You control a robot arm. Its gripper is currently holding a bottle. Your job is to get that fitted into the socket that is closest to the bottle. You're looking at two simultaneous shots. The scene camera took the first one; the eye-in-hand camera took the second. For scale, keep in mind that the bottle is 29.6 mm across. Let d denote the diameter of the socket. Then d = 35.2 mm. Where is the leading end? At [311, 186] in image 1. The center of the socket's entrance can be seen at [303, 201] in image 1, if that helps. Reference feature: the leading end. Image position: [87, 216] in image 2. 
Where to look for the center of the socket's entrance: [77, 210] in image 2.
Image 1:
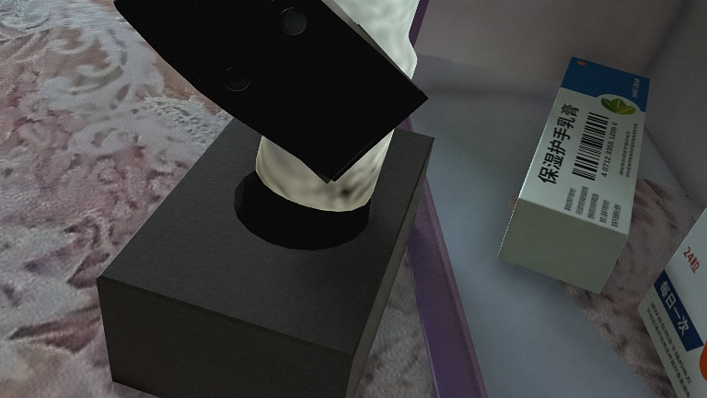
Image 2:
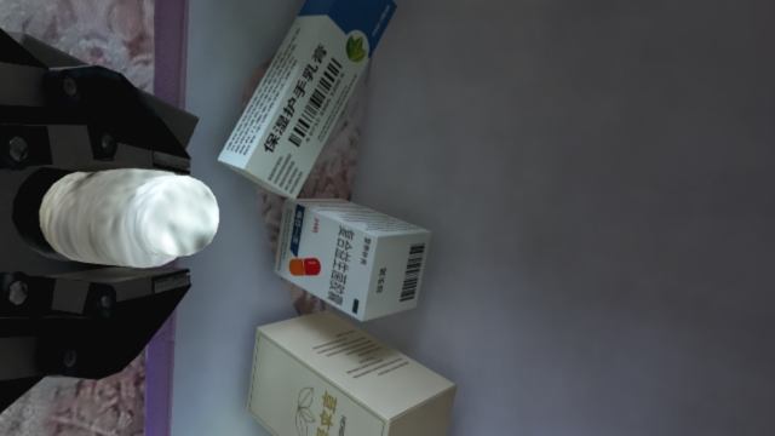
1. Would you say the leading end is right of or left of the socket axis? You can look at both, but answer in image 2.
Right
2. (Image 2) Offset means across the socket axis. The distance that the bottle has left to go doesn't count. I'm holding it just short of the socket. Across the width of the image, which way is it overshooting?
To the right.
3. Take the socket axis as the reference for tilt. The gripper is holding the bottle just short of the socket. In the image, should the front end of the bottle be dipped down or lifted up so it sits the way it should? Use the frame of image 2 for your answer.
up
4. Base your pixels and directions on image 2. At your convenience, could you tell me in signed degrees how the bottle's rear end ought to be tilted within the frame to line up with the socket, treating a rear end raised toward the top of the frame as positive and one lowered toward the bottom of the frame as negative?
-12°
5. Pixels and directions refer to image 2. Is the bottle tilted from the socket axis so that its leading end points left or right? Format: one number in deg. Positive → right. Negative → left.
-14
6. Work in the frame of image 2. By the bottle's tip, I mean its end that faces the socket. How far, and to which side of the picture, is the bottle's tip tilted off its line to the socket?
14° to the left
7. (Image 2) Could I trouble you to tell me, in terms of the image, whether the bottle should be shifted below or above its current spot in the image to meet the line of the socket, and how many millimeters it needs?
Above, 1 mm
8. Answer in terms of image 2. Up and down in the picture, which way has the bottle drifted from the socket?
Down
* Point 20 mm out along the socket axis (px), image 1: [310, 136]
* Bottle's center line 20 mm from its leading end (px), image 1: [333, 112]
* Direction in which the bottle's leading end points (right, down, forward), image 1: [-0.29, 0.88, 0.38]
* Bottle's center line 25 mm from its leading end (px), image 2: [127, 216]
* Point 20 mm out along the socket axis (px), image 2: [94, 227]
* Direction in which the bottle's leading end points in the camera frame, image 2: [-0.82, 0.00, 0.57]
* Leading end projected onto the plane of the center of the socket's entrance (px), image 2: [82, 212]
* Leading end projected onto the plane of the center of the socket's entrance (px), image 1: [309, 203]
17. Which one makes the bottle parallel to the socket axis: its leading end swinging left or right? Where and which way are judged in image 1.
Right
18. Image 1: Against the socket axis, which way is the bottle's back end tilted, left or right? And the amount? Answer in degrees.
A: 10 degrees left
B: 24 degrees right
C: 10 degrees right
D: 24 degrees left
C
